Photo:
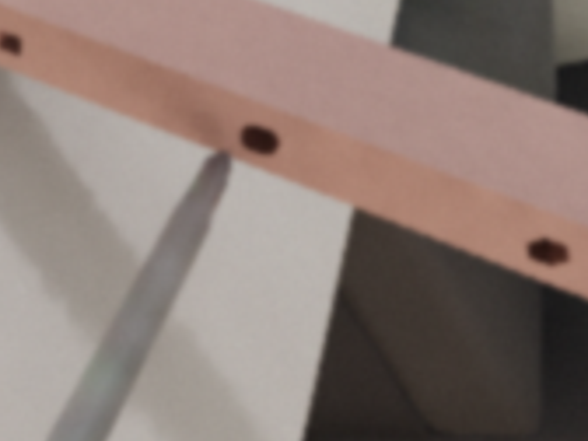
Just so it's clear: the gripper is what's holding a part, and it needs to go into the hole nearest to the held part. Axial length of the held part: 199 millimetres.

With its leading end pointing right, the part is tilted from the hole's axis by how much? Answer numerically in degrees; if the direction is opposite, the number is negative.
4

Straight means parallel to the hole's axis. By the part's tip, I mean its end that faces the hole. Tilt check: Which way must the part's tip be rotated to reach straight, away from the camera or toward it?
The tip must be rotated 9° toward the camera.

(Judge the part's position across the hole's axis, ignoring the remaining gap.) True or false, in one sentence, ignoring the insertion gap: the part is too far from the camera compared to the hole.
True, it is too far from the camera.

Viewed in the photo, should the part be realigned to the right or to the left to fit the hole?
Right

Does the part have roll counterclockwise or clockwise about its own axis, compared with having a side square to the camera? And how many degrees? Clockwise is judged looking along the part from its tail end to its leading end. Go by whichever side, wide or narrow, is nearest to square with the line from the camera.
Hard to tell from this view: probably between 10 degrees clockwise and 26 degrees counterclockwise. A closer look or another angle would help.
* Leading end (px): [226, 153]
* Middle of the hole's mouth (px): [259, 140]
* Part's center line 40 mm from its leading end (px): [124, 347]
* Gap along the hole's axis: 1 mm
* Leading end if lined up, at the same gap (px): [257, 146]
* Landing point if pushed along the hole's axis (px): [228, 147]
